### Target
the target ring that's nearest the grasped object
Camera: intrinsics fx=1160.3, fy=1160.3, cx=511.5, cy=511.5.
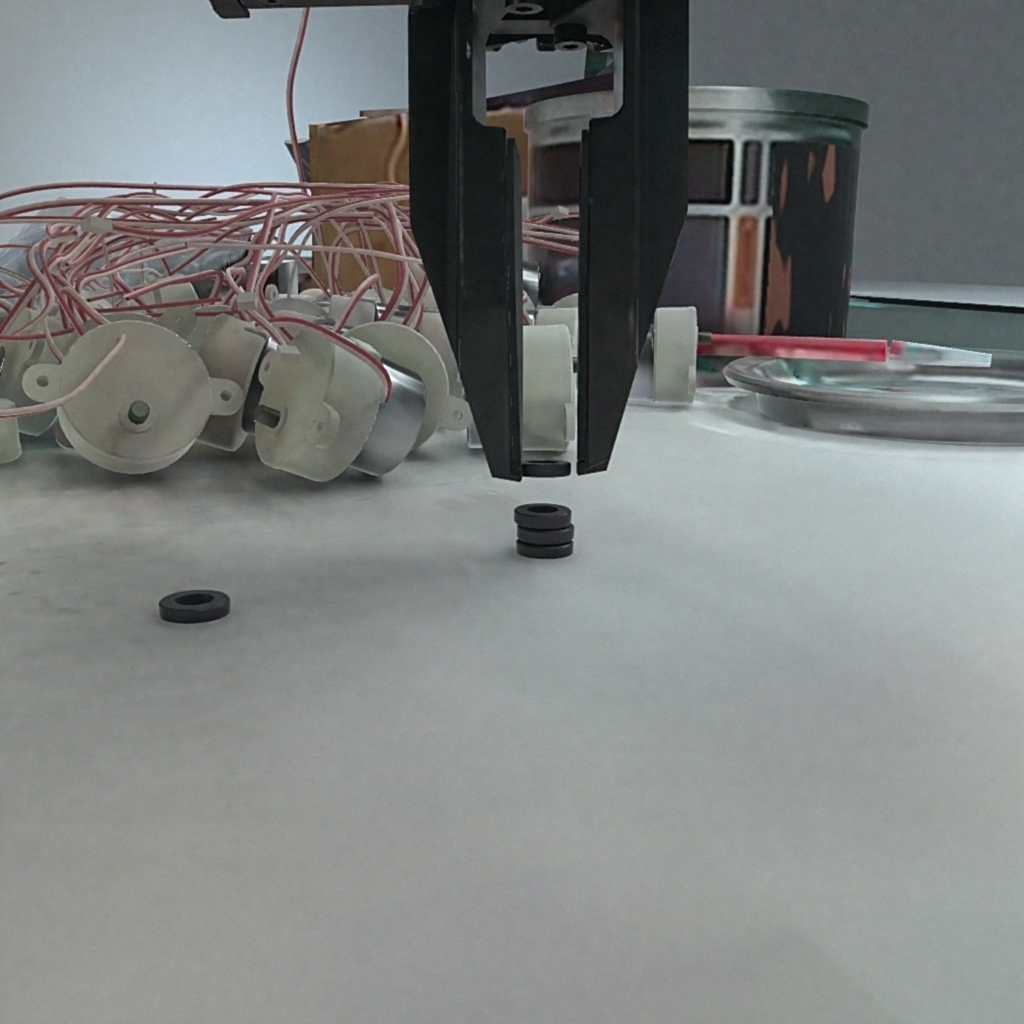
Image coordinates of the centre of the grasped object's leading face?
x=542, y=474

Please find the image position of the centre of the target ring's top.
x=542, y=509

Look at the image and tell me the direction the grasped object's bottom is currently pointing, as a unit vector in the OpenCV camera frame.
[-0.01, 0.99, 0.13]

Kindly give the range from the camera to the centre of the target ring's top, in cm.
19.0 cm

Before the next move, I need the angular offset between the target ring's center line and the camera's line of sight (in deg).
77°

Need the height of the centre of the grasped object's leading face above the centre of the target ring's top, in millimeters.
5 mm

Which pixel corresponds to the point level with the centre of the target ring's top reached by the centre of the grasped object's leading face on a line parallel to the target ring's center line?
x=541, y=505

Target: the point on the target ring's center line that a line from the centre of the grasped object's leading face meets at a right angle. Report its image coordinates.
x=543, y=477

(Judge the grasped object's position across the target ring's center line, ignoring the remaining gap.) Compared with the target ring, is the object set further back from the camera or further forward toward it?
Further back

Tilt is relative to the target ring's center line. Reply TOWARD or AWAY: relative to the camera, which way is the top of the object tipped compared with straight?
AWAY

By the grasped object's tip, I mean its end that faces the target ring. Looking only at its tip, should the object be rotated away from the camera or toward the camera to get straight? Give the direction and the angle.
Away from the camera, 5°
